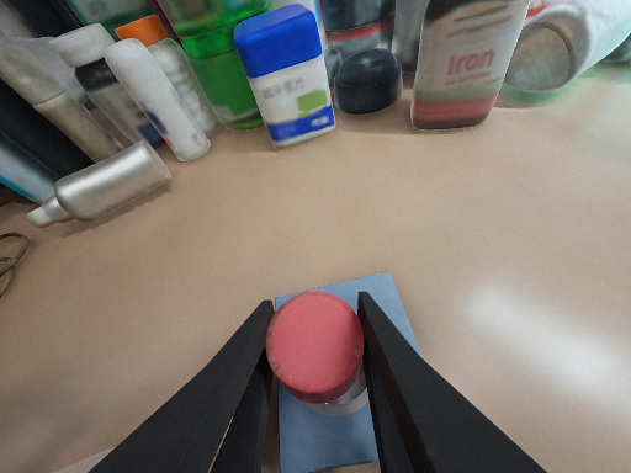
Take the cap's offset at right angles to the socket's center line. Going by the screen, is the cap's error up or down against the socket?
The error is down on the screen.

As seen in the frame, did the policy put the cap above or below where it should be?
Below

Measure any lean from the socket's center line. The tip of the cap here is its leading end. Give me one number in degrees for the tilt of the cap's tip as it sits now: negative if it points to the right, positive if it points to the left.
+8.7°

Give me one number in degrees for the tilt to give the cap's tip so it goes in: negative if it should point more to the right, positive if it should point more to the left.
-8.7°

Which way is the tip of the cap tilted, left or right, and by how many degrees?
Left, 8.7 degrees

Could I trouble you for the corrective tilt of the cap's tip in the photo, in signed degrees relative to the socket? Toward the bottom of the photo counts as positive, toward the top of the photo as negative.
-4.2°

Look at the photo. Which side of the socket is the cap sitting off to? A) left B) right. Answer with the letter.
A

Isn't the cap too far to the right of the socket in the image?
No

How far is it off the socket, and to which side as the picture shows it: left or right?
3 mm to the left
